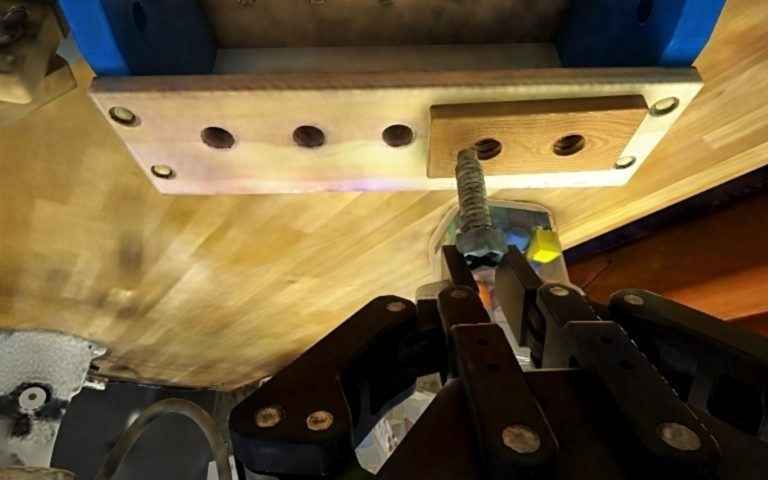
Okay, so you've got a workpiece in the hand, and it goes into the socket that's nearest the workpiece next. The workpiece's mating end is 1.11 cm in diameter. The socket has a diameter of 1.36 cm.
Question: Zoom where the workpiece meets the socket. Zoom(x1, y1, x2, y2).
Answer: zoom(380, 90, 520, 230)
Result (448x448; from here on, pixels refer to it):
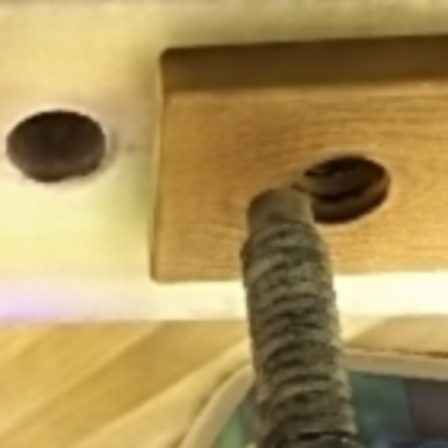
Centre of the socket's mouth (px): [339, 192]
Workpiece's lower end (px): [277, 205]
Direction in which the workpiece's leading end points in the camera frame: [-0.01, -0.87, 0.49]
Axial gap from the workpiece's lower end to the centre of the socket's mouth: 6.1 mm
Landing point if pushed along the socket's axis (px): [272, 170]
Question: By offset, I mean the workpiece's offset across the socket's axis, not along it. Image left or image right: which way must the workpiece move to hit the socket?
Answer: Image right
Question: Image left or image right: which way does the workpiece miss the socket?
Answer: Image left
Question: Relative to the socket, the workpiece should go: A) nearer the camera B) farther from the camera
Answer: B
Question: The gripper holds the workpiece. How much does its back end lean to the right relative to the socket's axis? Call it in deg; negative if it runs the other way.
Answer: -0.8
